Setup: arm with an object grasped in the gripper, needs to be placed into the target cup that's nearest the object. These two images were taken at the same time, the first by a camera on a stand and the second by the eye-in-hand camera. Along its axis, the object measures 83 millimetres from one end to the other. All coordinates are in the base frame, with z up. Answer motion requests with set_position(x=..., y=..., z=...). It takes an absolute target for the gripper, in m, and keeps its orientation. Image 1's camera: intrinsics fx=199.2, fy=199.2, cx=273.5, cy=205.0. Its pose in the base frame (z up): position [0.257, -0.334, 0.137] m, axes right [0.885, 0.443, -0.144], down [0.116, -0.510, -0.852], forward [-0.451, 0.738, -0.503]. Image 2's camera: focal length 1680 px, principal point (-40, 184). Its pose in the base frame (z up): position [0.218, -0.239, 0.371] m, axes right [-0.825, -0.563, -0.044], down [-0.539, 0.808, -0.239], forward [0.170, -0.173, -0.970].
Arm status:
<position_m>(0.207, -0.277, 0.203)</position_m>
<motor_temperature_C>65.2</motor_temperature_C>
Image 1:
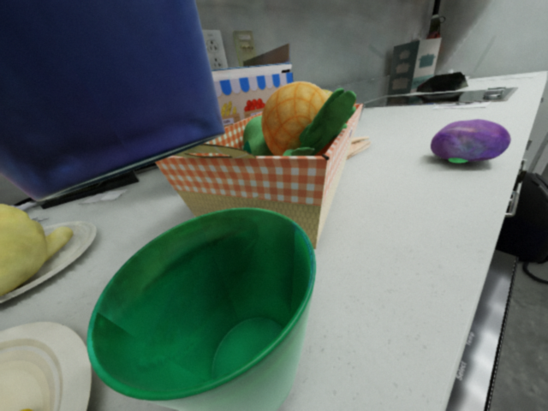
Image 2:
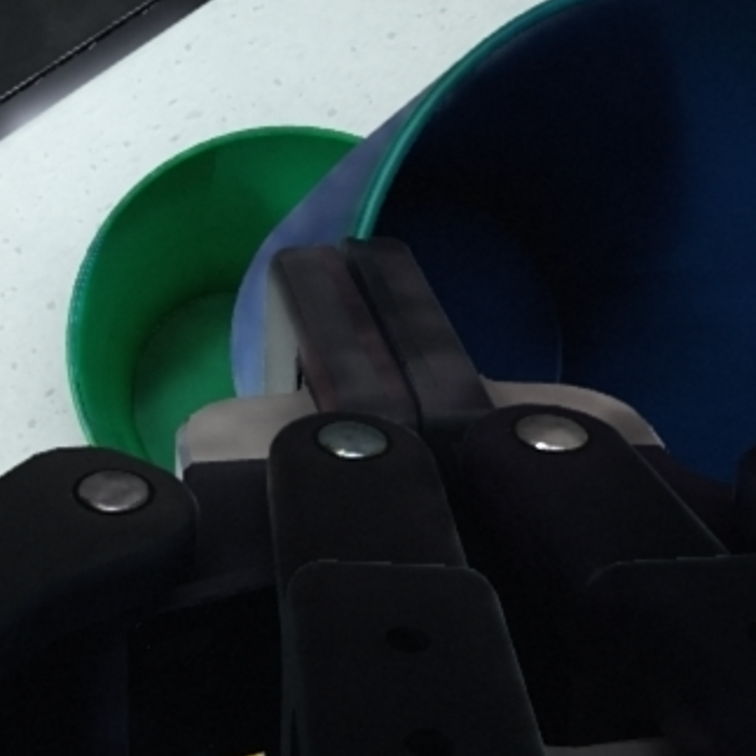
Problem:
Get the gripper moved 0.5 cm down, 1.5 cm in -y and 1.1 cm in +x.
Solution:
set_position(x=0.218, y=-0.292, z=0.198)

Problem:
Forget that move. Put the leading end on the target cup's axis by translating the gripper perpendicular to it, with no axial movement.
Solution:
set_position(x=0.218, y=-0.277, z=0.203)
